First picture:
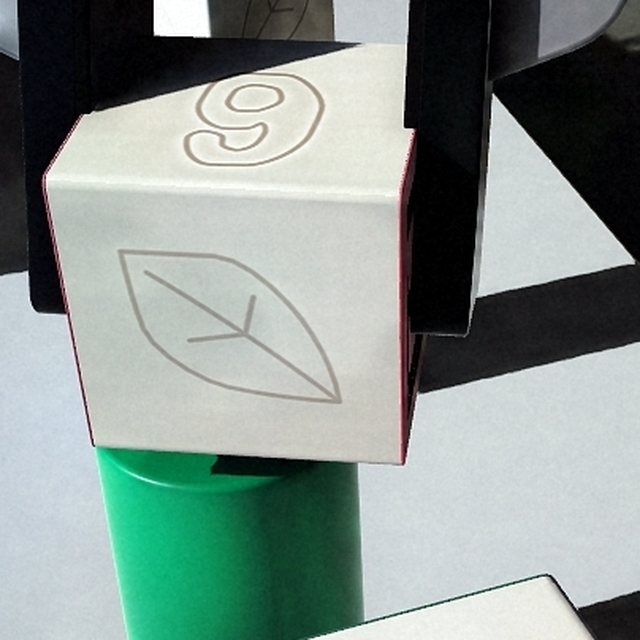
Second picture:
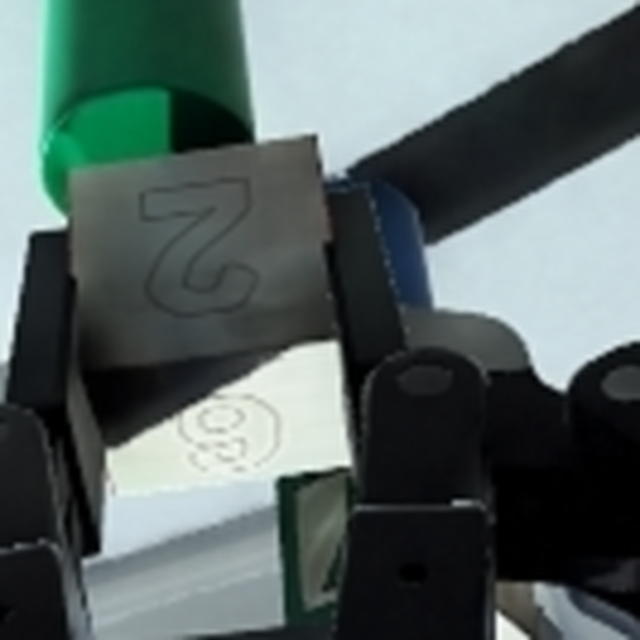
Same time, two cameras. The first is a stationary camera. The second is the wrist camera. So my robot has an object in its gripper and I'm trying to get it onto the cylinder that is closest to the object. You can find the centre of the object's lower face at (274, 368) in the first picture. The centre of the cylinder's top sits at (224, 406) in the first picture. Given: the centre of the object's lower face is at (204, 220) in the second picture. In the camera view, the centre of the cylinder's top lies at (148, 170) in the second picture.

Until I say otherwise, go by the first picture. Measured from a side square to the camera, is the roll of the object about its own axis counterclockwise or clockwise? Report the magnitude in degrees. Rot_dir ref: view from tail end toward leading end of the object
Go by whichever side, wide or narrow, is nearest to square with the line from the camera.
Clockwise, 13°
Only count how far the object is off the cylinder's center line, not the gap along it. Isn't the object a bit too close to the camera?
Yes
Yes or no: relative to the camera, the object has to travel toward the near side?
No
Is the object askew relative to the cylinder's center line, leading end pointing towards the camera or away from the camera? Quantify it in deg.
Away, 5°
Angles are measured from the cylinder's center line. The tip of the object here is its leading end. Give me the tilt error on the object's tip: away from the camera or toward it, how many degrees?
Away from the camera, 5°
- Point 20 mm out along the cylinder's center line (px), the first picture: (208, 241)
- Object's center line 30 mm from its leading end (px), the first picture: (254, 104)
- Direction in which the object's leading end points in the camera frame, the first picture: [0.01, 0.78, 0.63]
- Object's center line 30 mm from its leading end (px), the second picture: (223, 423)
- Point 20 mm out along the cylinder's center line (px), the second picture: (152, 287)
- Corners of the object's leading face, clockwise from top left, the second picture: (62, 164), (315, 126), (333, 270), (106, 302)
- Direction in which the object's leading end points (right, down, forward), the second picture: [-0.01, -0.73, 0.68]
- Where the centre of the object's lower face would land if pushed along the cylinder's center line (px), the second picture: (202, 180)
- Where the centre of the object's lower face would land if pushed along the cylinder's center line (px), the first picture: (279, 425)
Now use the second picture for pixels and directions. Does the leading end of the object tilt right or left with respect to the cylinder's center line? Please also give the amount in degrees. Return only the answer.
Left, 2°
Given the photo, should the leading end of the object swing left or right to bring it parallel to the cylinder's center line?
Right
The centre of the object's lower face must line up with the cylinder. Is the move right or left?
Left
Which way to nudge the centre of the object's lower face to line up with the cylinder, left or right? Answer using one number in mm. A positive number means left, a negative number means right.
6.9
